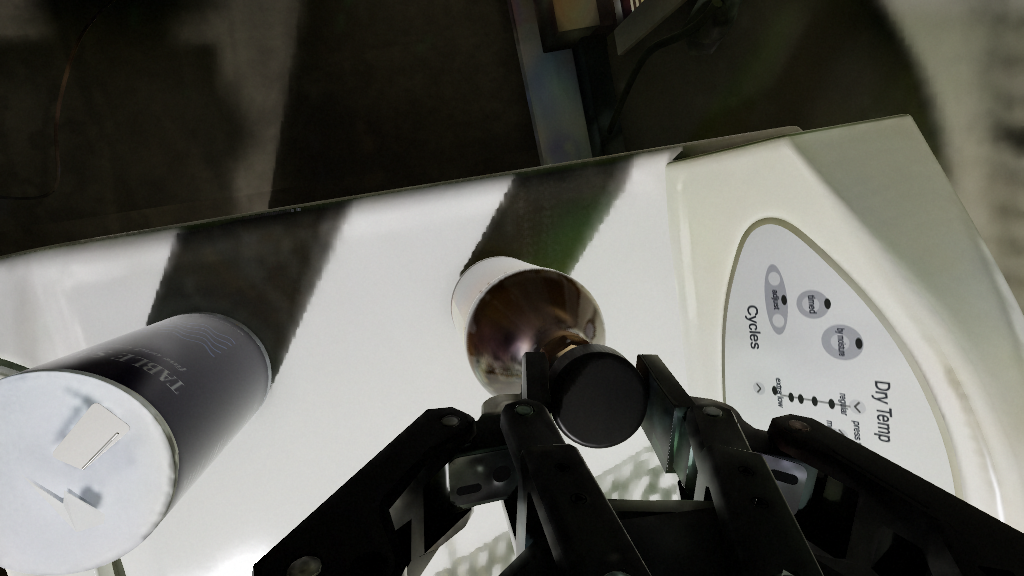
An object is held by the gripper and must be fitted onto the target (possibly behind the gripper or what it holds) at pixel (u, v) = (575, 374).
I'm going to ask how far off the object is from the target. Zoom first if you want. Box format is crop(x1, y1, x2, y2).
crop(510, 310, 670, 470)
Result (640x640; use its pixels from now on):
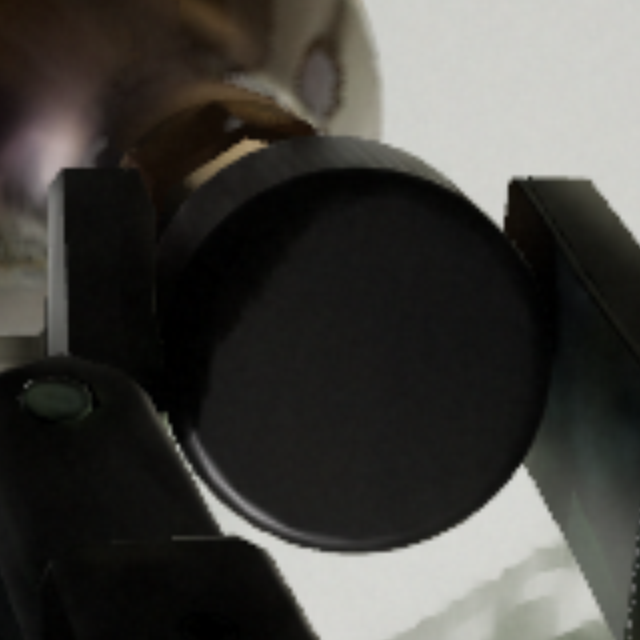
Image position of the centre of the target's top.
(260, 256)
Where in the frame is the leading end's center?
(326, 316)
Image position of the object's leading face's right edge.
(510, 313)
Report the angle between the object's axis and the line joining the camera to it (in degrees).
17°
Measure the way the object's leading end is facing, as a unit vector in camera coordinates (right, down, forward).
[-0.01, -0.05, 1.00]
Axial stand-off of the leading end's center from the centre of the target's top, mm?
17.9 mm
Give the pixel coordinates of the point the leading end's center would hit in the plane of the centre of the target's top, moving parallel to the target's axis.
(259, 255)
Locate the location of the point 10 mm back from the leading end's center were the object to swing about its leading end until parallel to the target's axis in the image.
(369, 356)
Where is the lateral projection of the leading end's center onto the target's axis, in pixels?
(326, 317)
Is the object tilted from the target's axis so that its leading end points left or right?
right
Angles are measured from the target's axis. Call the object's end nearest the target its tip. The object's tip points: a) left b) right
b
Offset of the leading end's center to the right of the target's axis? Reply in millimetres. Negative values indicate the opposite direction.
-0.1
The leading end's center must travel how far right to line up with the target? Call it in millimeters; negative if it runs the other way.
0.1
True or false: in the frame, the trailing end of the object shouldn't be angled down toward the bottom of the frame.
False
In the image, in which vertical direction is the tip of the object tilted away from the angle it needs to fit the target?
Down
